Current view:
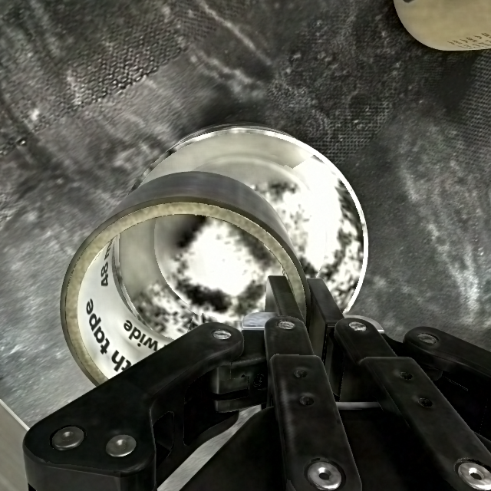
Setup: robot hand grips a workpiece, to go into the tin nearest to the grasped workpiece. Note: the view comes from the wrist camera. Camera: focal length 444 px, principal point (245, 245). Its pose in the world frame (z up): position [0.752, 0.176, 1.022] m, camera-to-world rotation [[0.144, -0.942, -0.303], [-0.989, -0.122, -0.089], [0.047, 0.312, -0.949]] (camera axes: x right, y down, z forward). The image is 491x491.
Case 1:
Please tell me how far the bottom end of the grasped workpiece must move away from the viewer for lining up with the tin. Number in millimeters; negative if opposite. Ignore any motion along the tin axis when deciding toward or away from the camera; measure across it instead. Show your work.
Leading end at (196, 268), tin at (242, 259)
Gap along the axis ≈ 6.4 mm
Pushed straight in, it lands at (197, 263)
Its miss has a component of 5.1 px away from the viewer
Scale that way ≈ 2.02 px/mm
Offset = 5.1 / 2.02 = 2.5 mm
Final answer: -2.5
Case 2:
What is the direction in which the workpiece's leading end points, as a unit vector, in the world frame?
[0.01, -0.01, -1.00]
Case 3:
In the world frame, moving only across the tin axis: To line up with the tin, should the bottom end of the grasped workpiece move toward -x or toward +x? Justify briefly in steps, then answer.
Move to the right ≈ 20.8 mm, along [0.11, -0.99, 0.00]
Move away from the viewer ≈ -2.5 mm, along [-0.99, -0.11, 0.00]
x: 20.8 × 0.11 + -2.5 × -0.99 = 4.8 mm
Final answer: +x
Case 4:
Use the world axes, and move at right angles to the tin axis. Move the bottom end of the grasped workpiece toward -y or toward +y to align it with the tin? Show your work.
Move to the right ≈ 20.8 mm, along [0.11, -0.99, 0.00]
Move away from the viewer ≈ -2.5 mm, along [-0.99, -0.11, 0.00]
y: 20.8 × -0.99 + -2.5 × -0.11 = -20.3 mm
Final answer: -y
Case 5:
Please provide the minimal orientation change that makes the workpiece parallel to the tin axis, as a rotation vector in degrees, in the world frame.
[0, 0, 0]
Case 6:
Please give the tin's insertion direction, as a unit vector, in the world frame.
[0.00, 0.00, -1.00]
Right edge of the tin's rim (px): (363, 261)
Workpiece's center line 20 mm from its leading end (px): (193, 286)
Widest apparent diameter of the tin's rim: 245 px
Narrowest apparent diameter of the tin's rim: 229 px
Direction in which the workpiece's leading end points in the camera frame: [-0.04, -0.32, 0.95]
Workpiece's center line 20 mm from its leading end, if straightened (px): (194, 285)
